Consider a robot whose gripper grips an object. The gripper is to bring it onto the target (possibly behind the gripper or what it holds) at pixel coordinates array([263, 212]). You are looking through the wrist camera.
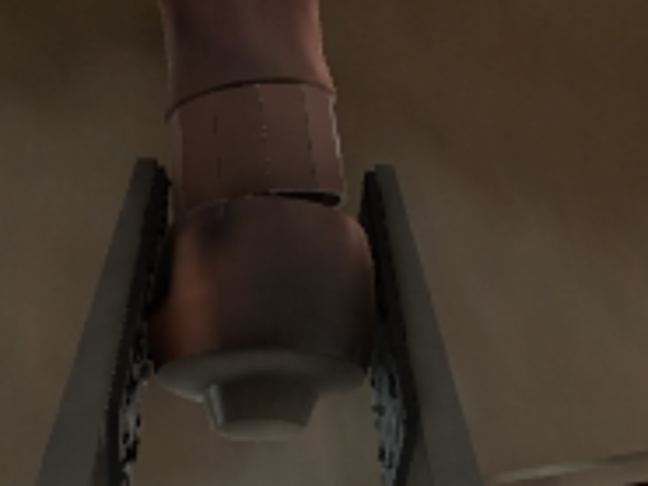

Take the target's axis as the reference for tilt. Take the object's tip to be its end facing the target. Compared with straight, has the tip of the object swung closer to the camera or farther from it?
farther

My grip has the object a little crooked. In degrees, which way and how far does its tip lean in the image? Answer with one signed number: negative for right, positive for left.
-8°
